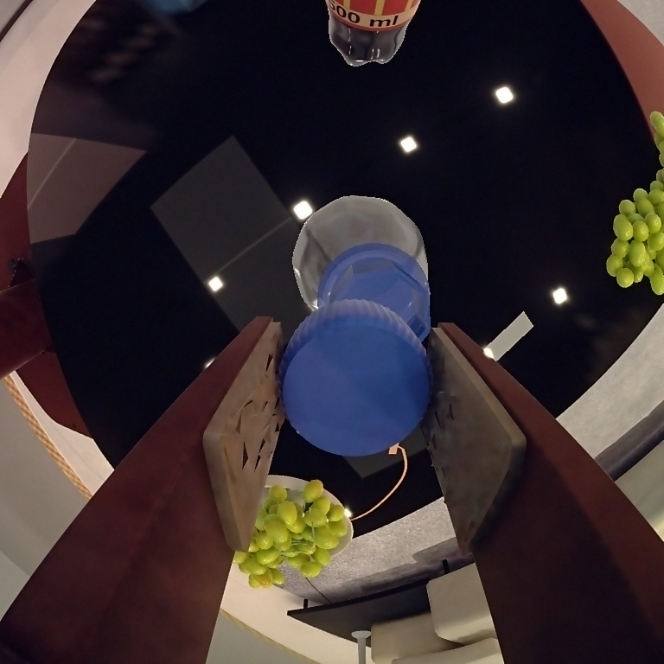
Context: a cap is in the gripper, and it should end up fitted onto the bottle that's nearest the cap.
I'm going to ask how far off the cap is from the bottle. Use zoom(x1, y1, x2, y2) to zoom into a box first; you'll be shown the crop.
zoom(200, 200, 510, 510)
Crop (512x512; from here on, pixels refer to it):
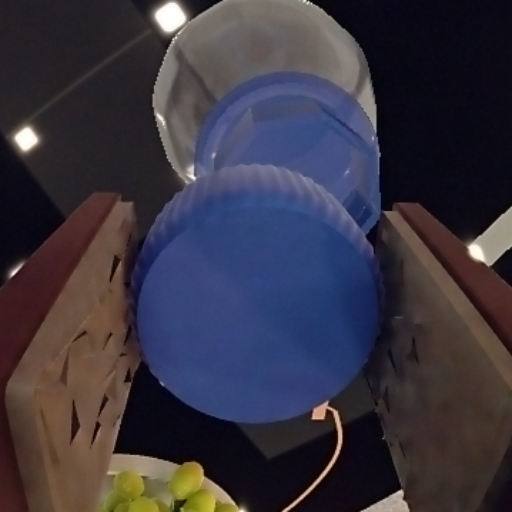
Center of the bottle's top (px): (299, 197)
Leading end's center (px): (252, 272)
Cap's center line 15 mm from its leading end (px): (258, 321)
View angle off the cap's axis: 22°
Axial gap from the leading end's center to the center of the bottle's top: 6 mm
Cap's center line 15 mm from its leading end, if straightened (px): (257, 332)
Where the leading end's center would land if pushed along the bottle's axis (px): (251, 255)
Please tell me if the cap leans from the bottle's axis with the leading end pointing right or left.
Left
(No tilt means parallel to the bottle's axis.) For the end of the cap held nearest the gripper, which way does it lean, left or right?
right
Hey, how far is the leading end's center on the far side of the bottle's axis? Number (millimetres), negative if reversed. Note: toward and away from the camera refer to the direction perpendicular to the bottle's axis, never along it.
7
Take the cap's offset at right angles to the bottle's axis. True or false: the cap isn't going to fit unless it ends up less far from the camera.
True
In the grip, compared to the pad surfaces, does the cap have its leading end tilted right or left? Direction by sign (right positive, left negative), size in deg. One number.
0
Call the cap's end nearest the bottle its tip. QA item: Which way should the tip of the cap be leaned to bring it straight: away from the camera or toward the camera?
The tip should be leaned 6° toward the camera.
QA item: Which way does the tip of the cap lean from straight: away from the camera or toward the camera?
The tip leans 6° away from the camera.
